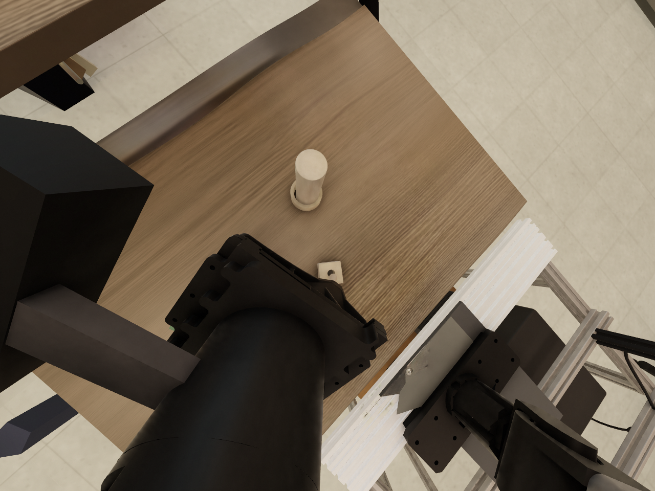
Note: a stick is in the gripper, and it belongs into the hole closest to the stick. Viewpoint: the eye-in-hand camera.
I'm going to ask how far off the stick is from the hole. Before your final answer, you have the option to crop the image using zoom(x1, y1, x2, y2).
zoom(280, 230, 380, 330)
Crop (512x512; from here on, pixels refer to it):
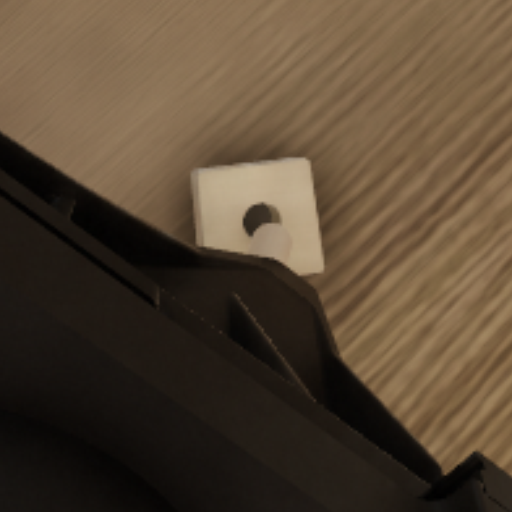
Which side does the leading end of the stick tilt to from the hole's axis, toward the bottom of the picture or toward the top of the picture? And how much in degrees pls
Up, 18°
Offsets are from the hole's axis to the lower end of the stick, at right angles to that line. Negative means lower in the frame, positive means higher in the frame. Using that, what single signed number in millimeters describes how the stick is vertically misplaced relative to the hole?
-2.2 mm
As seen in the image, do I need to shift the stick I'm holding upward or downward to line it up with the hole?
upward
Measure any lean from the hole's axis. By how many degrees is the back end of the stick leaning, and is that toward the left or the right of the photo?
18°, toward the left.
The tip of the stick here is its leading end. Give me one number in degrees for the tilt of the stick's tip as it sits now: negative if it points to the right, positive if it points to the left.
-18°
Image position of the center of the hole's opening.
(262, 222)
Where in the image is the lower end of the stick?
(272, 241)
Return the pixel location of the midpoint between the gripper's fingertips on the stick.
(273, 294)
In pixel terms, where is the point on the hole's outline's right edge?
(281, 221)
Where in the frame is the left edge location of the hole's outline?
(243, 222)
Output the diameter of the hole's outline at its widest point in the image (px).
39 px
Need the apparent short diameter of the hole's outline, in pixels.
37 px
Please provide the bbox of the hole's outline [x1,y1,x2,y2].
[243, 202, 281, 241]
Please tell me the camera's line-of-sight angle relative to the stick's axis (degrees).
25°
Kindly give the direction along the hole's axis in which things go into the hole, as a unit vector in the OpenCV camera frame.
[-0.15, 0.07, 0.99]
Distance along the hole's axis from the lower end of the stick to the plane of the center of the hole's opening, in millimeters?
Unclear from nearly end-on: probably 18 to 44 mm. A side view would settle it.
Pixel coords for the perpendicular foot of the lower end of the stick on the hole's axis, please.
(282, 231)
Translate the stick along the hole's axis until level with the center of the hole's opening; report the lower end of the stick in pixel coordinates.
(253, 230)
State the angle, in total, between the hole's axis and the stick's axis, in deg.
26°
